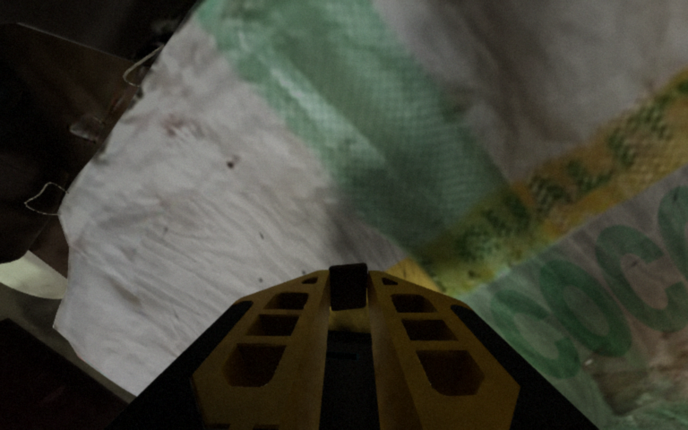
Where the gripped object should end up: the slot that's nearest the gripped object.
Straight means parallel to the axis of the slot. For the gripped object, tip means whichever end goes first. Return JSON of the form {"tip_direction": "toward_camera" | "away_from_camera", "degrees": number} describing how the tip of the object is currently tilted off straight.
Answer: {"tip_direction": "toward_camera", "degrees": 5}
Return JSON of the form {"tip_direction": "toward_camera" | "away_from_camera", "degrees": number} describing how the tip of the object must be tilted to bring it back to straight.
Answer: {"tip_direction": "away_from_camera", "degrees": 5}
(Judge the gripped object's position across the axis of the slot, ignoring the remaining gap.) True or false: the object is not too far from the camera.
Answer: False
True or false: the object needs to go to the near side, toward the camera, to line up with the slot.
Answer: True
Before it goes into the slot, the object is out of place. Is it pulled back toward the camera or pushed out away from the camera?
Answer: Pushed out
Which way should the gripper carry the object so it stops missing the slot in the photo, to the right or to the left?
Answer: It should carry it to the left.
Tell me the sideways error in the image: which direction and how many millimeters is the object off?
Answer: Right, 4 mm
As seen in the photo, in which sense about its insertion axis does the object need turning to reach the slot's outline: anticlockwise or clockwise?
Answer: clockwise
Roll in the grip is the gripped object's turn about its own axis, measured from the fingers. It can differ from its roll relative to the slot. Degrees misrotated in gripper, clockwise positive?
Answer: -9°
